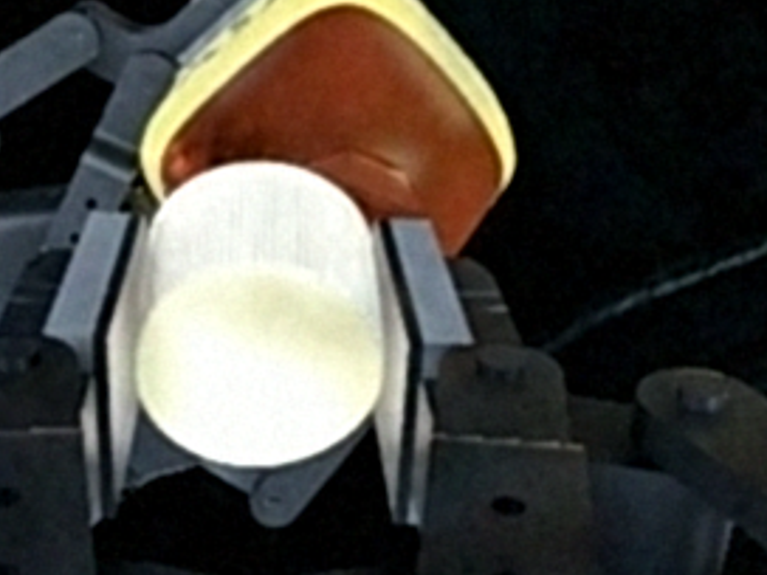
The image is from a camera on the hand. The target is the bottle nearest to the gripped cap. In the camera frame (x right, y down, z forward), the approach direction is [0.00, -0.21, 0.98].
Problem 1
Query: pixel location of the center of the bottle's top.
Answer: [351, 272]
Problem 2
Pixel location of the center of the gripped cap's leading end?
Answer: [261, 262]
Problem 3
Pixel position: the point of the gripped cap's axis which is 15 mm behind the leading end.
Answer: [260, 325]
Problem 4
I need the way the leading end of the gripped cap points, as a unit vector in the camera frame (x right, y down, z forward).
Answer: [-0.01, -0.43, 0.90]
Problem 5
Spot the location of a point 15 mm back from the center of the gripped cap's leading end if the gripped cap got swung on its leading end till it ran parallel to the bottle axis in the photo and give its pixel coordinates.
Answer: [258, 300]
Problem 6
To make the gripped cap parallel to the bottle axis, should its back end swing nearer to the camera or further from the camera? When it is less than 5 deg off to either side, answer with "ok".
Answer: Nearer
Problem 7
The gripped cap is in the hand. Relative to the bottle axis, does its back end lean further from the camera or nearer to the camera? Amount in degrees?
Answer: 13 deg further
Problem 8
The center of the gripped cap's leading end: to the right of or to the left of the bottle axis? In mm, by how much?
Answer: 12.1 mm left
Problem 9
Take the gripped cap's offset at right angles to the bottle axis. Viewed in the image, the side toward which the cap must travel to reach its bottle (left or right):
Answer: Right
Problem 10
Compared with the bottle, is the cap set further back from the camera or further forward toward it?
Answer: Further forward
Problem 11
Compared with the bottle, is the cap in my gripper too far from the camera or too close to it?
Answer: It's too close to the camera.
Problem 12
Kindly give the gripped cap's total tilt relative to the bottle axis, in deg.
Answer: 13
